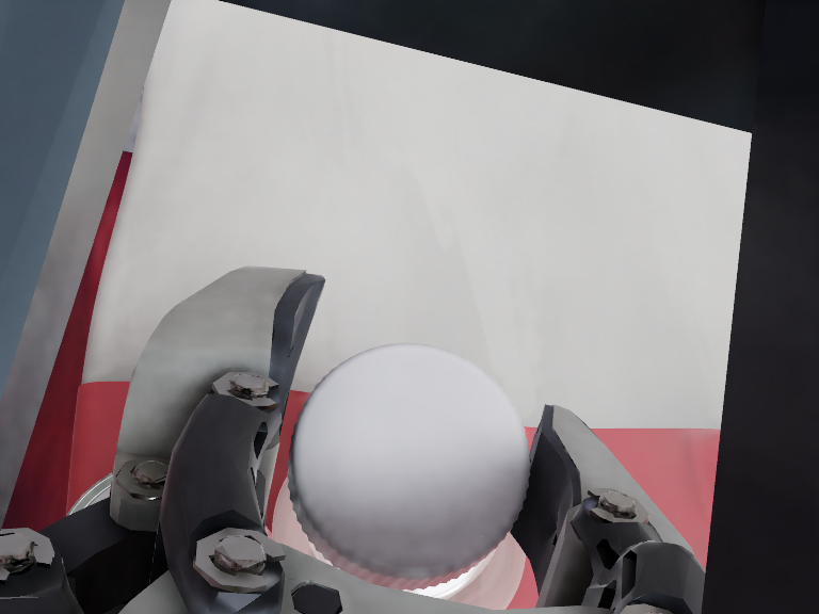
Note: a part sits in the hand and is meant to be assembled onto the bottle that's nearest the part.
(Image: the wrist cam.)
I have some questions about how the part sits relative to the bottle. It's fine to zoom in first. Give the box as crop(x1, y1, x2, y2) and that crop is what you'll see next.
crop(240, 264, 590, 614)
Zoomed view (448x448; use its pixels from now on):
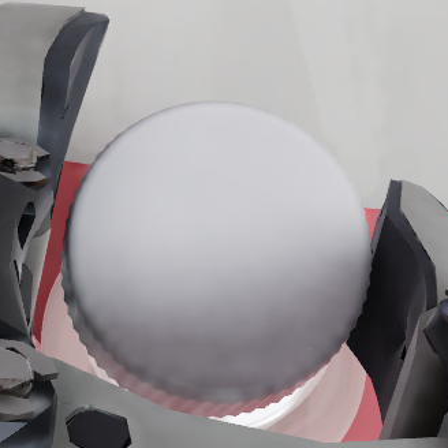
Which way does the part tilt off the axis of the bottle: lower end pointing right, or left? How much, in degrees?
6° left
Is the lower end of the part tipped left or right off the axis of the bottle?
left
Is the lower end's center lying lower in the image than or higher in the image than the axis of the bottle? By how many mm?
0.1 mm higher
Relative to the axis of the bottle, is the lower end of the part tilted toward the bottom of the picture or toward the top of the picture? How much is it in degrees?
2° down
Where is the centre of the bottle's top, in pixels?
[210, 297]
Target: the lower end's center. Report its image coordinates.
[209, 265]
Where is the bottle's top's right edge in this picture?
[338, 298]
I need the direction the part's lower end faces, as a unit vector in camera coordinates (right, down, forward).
[-0.13, 0.39, 0.91]
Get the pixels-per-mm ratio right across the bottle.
6.3
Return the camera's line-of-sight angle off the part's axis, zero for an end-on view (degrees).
15
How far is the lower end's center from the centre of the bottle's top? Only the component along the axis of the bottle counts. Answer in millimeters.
Unclear from nearly end-on: about 23 to 43 mm. A look from the side would help.
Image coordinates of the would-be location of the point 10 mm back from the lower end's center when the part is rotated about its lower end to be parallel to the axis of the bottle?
[211, 250]
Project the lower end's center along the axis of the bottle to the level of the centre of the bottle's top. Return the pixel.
[205, 297]
